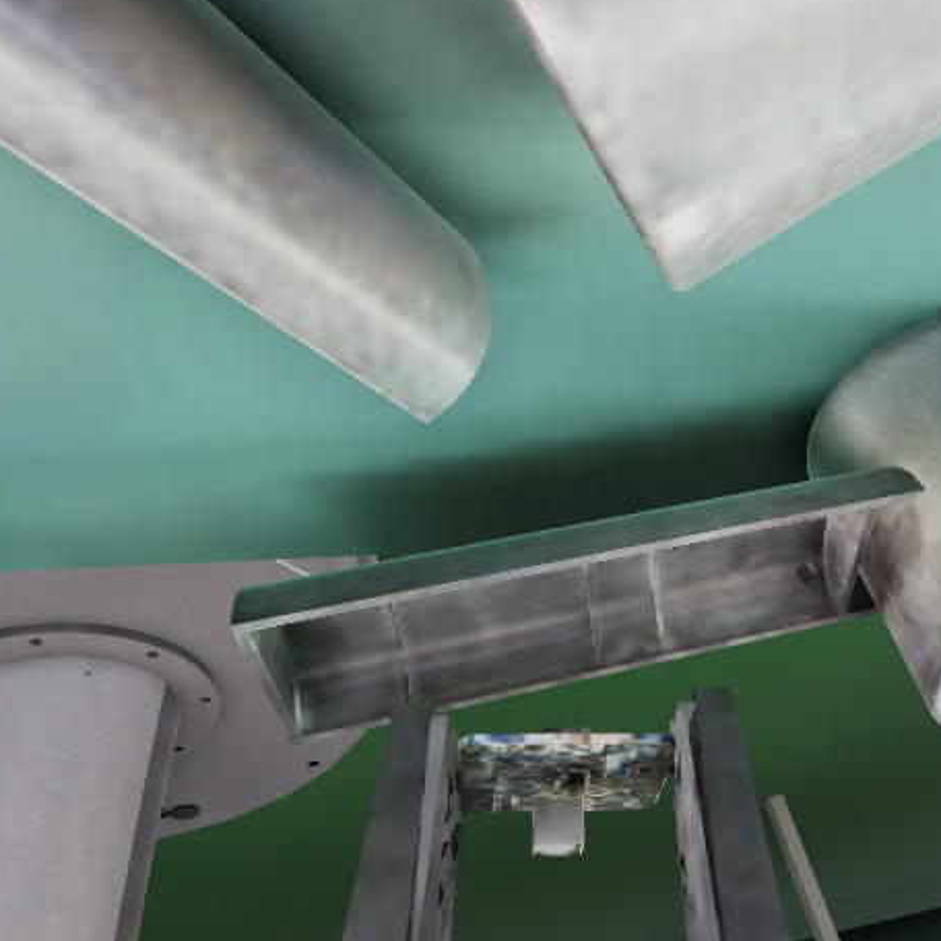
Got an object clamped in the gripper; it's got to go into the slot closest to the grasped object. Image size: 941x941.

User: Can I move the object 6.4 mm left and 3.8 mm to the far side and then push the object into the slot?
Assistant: Not yet. That move goes the wrong way. Swing the object's tail end 11 degrees right and 3 degrees to the near side, pivoting on its leading end. Roll it 7 degrees counterclockwise, as seen from its tail end. Move the object 6.4 mm right and 3.8 mm to the far side. Then guide it straight in.

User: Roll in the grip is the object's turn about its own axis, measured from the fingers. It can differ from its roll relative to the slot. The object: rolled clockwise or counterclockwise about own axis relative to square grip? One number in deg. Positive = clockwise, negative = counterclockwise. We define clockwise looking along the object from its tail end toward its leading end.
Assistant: 7

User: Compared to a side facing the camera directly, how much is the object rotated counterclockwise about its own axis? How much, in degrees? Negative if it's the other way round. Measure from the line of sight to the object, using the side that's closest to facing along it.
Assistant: -5

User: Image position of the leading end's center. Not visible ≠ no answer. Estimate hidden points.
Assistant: [565, 737]

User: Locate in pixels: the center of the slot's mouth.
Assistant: [586, 622]

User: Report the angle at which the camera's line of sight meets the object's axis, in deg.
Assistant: 66 degrees

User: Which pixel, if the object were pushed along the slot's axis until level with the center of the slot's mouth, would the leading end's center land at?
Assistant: [540, 619]
